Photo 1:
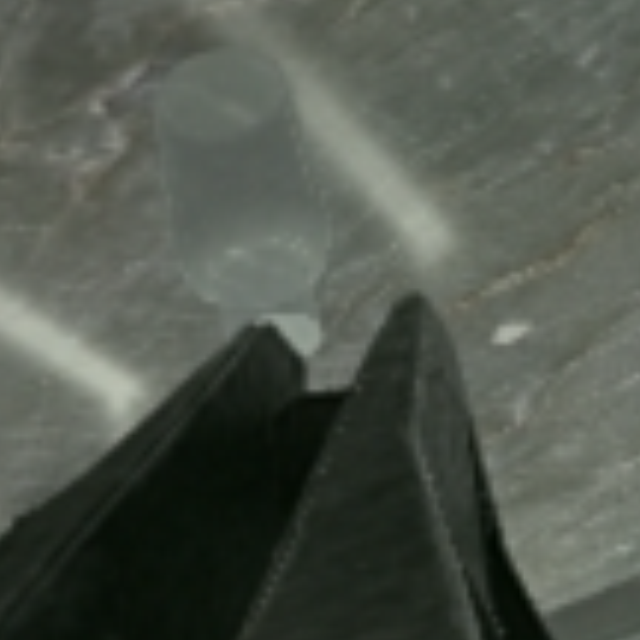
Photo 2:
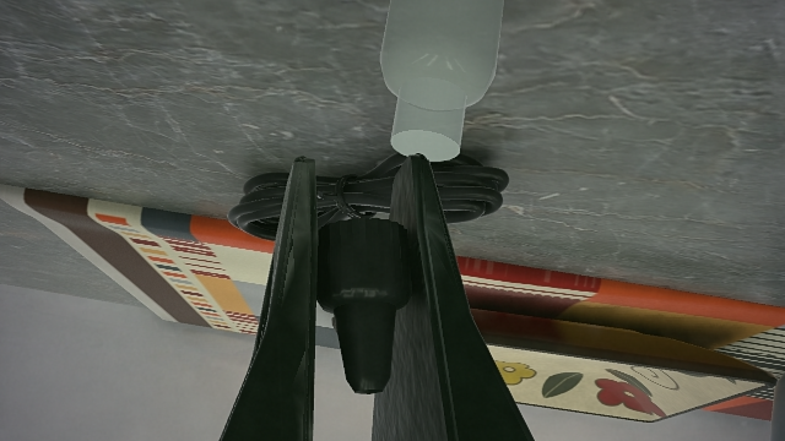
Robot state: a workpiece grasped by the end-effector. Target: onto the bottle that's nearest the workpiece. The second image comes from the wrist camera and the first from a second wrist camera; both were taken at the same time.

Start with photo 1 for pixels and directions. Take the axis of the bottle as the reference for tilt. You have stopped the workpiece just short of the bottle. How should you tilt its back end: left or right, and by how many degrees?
Right, 10°

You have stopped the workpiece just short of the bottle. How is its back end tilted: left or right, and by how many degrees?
Left, 10°

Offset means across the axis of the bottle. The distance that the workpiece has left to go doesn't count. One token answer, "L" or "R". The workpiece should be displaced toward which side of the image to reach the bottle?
L

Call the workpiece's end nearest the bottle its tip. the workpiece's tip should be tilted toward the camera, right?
no

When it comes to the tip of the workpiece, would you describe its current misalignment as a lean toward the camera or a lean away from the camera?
Toward

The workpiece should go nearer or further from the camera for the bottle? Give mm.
Further, 6.7 mm.

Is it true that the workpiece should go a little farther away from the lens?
Yes

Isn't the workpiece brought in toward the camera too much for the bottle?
Yes
